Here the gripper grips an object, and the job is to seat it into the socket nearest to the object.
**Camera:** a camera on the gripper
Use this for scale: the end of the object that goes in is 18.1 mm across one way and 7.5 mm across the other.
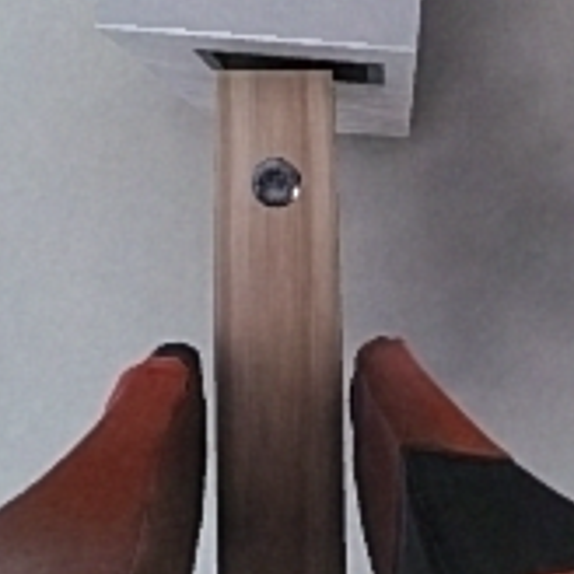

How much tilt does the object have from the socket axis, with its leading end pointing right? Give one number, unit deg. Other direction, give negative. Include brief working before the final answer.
Leading end at [273, 77]
50 mm back along its center line: [278, 401]
If it were straight, that would be at [236, 394]
The difference has a component of 42.3 px right
At about 6.73 px/mm, that's 42.3 / 6.73 = 6.3 mm
Its back end leans asin(6.3 / 50) = 7° that way, so its leading end points left
Answer: -7
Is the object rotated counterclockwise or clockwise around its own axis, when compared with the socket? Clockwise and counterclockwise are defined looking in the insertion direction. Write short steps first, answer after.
Across its leading end, its midline runs from [216, 77] to [330, 77]
Matched to the socket, that would run from [217, 80] to [330, 73]
So it's rolled about 10° clockwise
Answer: Clockwise
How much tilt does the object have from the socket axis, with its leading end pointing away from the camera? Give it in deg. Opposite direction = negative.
9
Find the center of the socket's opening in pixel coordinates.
[292, 67]
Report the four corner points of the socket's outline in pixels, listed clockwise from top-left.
[209, 51], [366, 64], [369, 82], [226, 70]
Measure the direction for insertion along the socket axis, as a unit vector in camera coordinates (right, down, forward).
[0.11, -0.97, 0.21]
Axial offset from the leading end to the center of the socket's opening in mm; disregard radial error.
1.8 mm
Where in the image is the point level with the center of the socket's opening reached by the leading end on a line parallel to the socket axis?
[275, 66]
